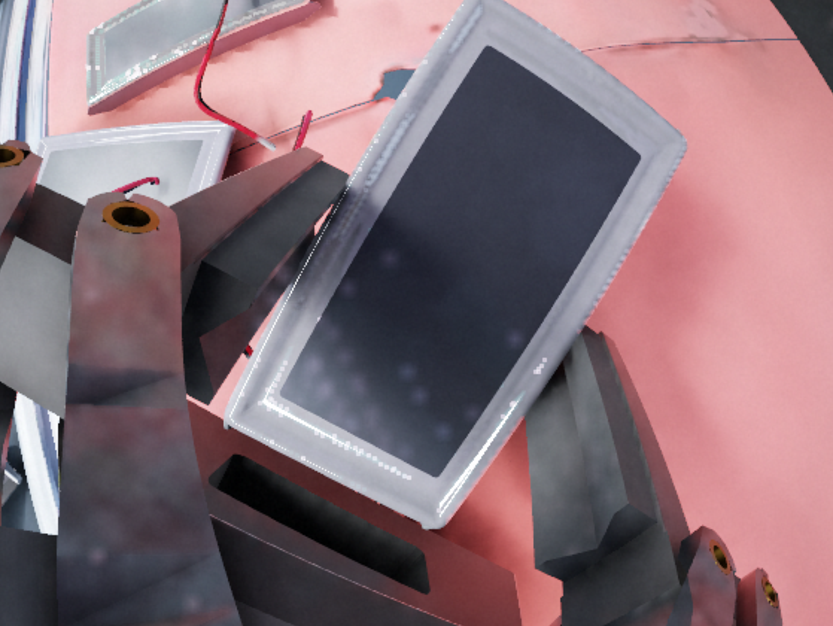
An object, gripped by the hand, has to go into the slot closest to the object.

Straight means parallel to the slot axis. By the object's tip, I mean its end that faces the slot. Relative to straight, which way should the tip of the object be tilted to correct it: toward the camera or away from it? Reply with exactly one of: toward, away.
away

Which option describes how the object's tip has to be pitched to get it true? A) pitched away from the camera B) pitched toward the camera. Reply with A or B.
A

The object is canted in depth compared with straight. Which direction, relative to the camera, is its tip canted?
Toward the camera

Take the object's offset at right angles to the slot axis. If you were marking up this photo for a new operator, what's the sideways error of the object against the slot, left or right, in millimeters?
Left, 5.6 mm

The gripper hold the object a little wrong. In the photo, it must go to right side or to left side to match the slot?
Right side

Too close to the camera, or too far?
Too far.

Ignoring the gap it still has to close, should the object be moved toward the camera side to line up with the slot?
Yes

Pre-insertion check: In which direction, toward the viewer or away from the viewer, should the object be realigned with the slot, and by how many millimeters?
Toward the viewer, 5.4 mm

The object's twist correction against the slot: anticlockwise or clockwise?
The twist correction is clockwise.
